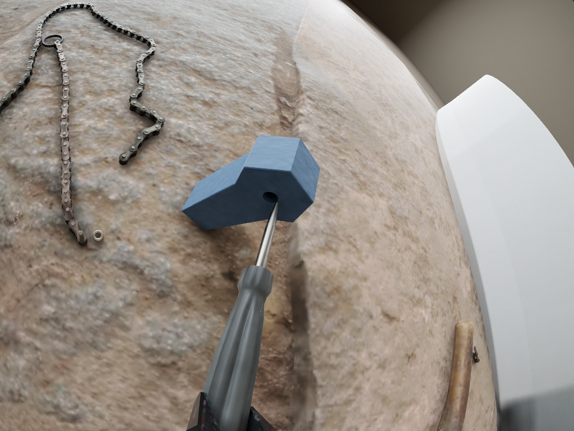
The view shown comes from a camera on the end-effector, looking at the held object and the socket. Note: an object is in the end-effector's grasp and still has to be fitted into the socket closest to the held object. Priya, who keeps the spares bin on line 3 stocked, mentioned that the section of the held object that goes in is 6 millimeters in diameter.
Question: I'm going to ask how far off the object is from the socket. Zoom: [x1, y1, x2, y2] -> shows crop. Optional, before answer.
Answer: [200, 170, 300, 270]
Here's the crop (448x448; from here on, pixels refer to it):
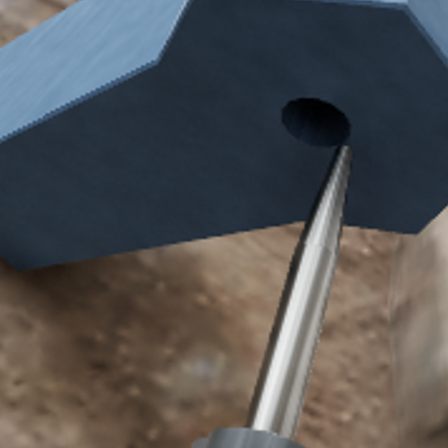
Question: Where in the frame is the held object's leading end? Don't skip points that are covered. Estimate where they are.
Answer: (344, 150)
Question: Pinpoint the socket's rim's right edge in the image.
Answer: (350, 134)
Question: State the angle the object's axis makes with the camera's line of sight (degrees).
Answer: 45°
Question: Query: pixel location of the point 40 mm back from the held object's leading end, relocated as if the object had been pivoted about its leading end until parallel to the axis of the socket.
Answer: (271, 392)
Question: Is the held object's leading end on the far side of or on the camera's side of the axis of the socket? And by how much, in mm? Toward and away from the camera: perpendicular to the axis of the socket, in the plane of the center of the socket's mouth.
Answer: far side, 2 mm
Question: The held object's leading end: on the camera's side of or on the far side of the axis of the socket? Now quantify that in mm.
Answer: far side, 2 mm
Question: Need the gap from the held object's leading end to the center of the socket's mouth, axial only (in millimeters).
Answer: 1 mm
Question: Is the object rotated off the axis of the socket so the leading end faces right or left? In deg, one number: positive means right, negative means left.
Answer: -1
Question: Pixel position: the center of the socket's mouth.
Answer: (315, 123)
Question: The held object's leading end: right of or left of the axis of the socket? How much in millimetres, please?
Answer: right, 5 mm
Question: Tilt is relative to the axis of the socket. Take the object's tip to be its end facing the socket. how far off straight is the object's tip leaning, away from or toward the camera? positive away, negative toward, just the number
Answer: +6°
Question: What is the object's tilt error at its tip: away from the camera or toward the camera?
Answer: The tip is off by 6° away from the camera.
